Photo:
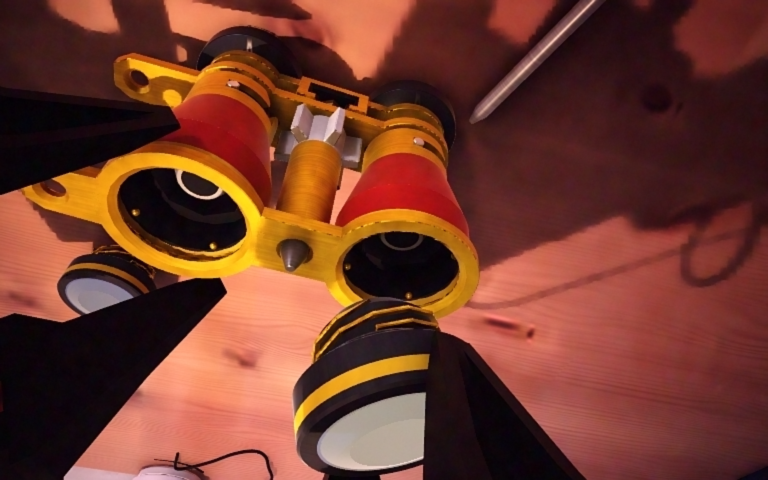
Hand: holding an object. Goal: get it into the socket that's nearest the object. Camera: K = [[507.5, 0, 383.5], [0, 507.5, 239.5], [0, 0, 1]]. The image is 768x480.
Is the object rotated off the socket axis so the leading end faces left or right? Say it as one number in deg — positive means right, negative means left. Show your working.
Leading end at (372, 325)
30 mm back along its center line: (394, 416)
If it were straight, that would be at (364, 418)
The difference has a component of 29.7 px right
At about 3.78 px/mm, that's 29.7 / 3.78 = 7.9 mm
Its tail end leans asin(7.9 / 30) = 15° that way, so its leading end points left
Final answer: -15
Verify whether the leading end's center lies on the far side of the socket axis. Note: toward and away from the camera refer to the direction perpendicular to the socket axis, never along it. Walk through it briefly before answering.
Leading end at (372, 325), socket at (400, 278)
Gap along the axis ≈ 23.5 mm
Pushed straight in, it lands at (377, 268)
Its miss has a component of 8.5 px towards the camera
Scale that way ≈ 1.94 px/mm
Offset = 8.5 / 1.94 = 4.4 mm
Final answer: no
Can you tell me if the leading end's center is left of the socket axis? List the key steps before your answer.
Leading end at (372, 325), socket at (400, 278)
Gap along the axis ≈ 23.5 mm
Pushed straight in, it lands at (377, 268)
Its miss has a component of 23.4 px left
Scale that way ≈ 2.93 px/mm
Offset = 23.4 / 2.93 = 8.0 mm
Final answer: yes
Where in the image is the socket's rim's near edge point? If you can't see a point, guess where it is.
(404, 232)
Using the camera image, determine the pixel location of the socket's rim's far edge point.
(396, 316)
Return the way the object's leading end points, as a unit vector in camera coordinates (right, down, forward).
[-0.21, -0.69, 0.69]
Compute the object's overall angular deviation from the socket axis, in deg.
15°
